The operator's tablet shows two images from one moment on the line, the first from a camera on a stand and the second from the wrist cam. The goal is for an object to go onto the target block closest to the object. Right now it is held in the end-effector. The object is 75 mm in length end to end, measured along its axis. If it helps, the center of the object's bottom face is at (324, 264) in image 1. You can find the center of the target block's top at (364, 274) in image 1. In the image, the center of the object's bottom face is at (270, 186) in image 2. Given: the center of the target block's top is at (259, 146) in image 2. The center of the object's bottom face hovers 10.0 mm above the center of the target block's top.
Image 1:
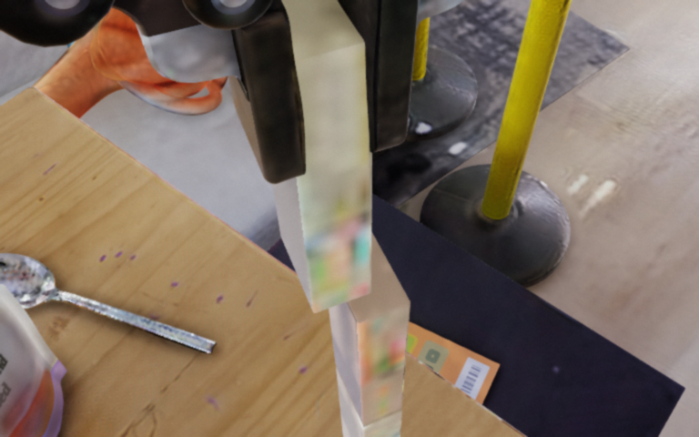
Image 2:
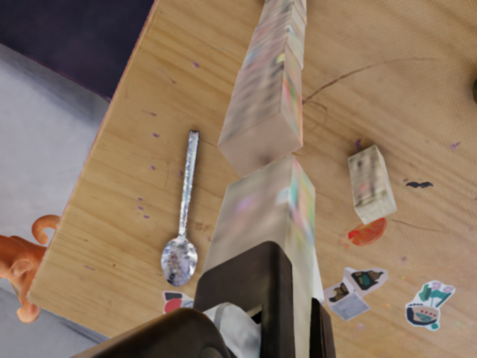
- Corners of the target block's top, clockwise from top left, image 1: (320, 248), (371, 229), (412, 302), (357, 324)
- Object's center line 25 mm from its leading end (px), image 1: (319, 201)
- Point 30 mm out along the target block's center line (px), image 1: (363, 205)
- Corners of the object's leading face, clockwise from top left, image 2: (226, 185), (292, 152), (315, 188), (250, 218)
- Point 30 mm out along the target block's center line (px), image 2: (251, 196)
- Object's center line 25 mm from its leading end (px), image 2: (264, 233)
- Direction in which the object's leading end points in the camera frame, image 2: [0.13, -0.52, 0.85]
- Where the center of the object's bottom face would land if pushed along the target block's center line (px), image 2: (272, 171)
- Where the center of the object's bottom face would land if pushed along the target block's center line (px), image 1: (327, 284)
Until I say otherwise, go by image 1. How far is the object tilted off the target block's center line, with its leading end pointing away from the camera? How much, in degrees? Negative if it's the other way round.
-1
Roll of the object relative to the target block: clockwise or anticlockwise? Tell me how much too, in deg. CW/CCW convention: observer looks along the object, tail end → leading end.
1 degree clockwise
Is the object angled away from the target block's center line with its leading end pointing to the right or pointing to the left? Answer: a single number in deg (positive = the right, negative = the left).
-1
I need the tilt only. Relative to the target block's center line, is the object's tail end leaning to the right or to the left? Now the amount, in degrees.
1 degree right
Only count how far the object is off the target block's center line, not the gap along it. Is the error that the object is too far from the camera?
No
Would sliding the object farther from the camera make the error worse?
No
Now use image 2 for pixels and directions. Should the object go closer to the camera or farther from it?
Closer
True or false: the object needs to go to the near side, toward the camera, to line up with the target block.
True
